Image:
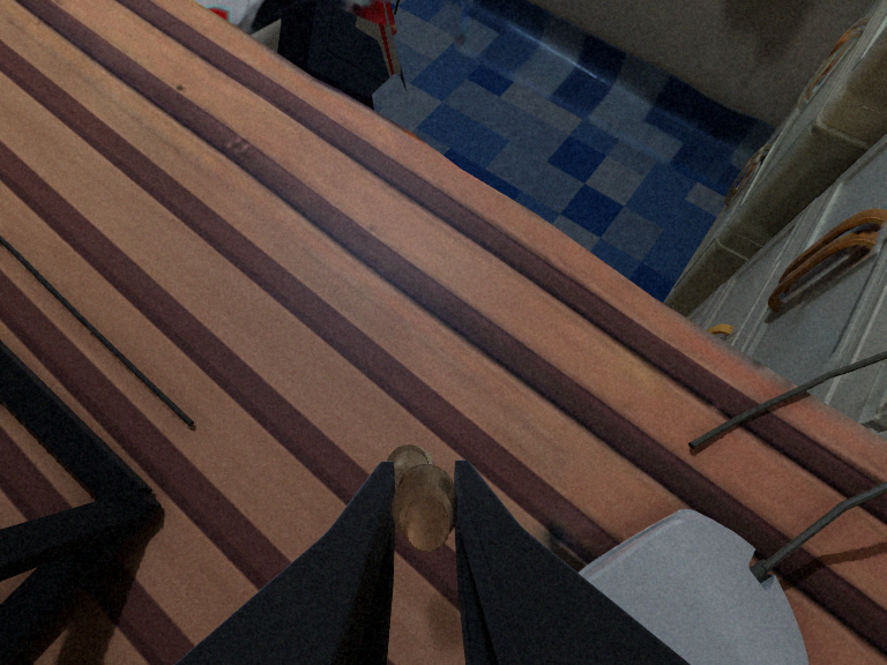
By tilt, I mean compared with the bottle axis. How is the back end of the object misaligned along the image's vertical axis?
Tilted down
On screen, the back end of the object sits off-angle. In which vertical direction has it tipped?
Down
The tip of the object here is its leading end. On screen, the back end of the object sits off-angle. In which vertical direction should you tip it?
Up
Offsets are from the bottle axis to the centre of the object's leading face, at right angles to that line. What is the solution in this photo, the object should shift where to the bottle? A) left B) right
A
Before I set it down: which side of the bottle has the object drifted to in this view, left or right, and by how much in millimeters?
Right, 4.8 millimeters
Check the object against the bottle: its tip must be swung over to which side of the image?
Right
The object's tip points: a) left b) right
a
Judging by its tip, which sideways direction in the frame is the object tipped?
Left
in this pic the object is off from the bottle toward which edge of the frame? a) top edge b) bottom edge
b
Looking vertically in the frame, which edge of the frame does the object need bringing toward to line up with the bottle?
The top edge
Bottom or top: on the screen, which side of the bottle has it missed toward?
bottom
